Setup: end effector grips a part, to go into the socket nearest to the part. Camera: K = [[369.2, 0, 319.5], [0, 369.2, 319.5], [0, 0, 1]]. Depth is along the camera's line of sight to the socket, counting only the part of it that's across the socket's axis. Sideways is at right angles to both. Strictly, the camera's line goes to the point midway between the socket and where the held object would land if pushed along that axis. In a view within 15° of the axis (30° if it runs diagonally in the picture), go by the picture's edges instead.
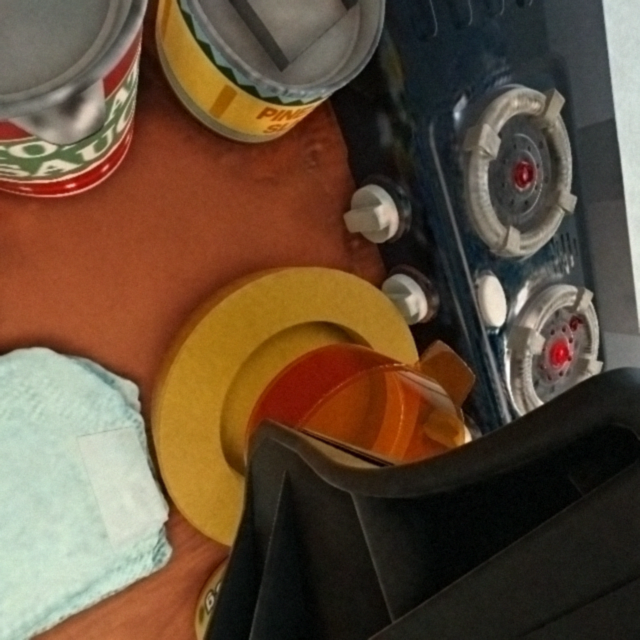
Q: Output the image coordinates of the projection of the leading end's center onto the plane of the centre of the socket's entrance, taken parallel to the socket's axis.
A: (322, 422)
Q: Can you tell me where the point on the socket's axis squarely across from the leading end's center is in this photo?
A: (322, 419)
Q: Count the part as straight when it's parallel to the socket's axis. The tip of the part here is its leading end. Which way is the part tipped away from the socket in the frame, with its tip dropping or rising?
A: rising
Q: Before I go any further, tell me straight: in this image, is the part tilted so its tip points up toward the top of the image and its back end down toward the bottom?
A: Yes
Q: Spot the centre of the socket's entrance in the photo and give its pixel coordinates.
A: (313, 412)
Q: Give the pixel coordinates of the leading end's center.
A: (332, 430)
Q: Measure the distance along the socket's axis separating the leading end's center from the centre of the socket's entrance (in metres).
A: 0.0091 m
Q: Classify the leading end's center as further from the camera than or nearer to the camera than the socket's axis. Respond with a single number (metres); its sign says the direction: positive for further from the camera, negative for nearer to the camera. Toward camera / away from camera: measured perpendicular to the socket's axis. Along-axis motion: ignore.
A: +0.0078
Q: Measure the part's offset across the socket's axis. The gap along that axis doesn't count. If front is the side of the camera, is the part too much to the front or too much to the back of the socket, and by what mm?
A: Too much to the back, 7.8 mm.
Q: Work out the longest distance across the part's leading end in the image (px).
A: 185 px
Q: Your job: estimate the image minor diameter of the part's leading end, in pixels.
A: 141 px
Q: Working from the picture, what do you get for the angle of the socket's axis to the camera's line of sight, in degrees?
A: 35°
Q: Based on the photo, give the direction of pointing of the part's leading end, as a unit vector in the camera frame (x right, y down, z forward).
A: [-0.45, -0.21, 0.87]
